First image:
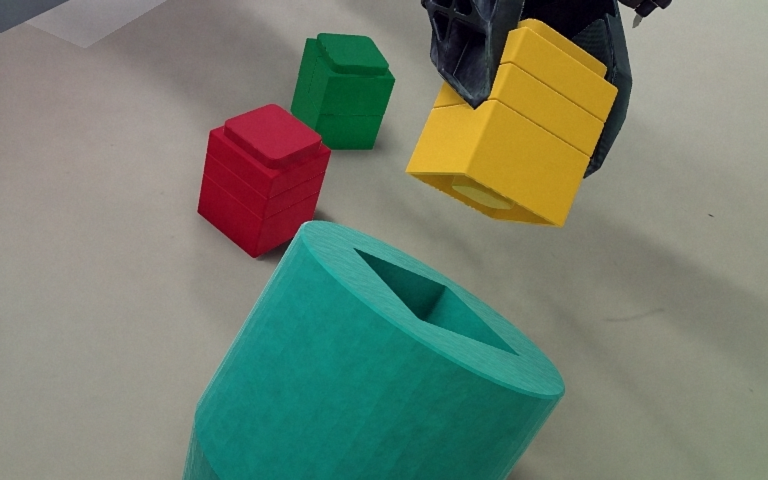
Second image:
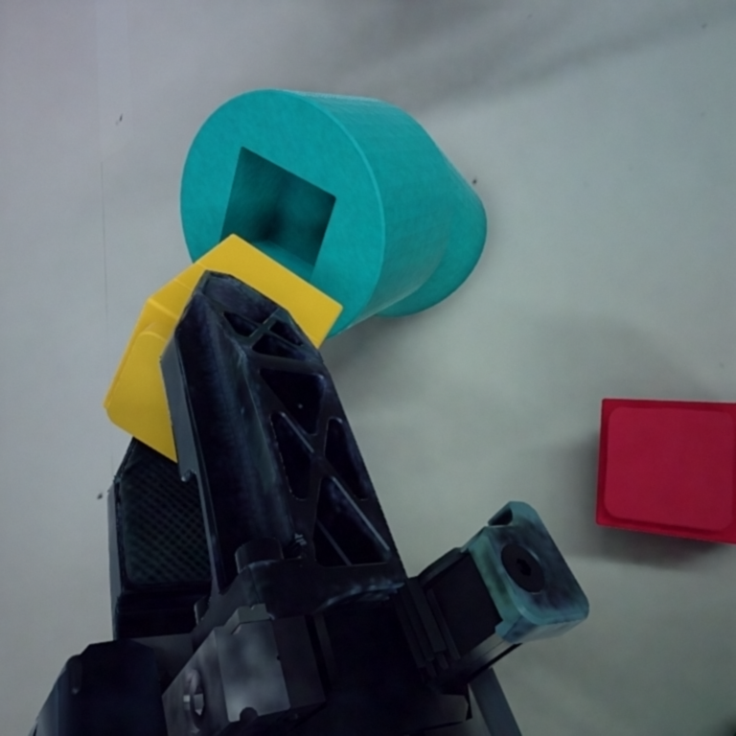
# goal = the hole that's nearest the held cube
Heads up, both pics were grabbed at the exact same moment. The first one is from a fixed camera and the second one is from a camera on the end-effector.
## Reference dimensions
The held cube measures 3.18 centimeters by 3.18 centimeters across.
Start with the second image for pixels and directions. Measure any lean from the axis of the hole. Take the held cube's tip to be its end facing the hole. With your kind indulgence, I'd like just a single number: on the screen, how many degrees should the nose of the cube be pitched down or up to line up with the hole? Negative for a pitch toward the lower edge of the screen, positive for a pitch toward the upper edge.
-13°
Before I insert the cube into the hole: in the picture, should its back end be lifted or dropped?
Lifted
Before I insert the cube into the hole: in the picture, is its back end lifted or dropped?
Dropped
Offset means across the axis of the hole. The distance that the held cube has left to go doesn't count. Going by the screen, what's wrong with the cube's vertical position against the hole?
It's low
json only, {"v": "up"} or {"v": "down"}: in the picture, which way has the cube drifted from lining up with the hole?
{"v": "down"}
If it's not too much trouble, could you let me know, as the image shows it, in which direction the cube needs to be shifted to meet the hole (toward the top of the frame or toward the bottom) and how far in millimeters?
Toward the top of the frame, 22 mm
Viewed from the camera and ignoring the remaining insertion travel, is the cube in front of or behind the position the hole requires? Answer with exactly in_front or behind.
in_front
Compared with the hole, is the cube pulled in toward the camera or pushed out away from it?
Pulled in
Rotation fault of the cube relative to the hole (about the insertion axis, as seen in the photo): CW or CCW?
CW
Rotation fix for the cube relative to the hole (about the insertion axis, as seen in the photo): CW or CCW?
CCW
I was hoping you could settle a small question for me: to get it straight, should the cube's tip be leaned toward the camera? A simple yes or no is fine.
Yes
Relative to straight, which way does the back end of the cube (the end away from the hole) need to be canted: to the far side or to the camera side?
Far side
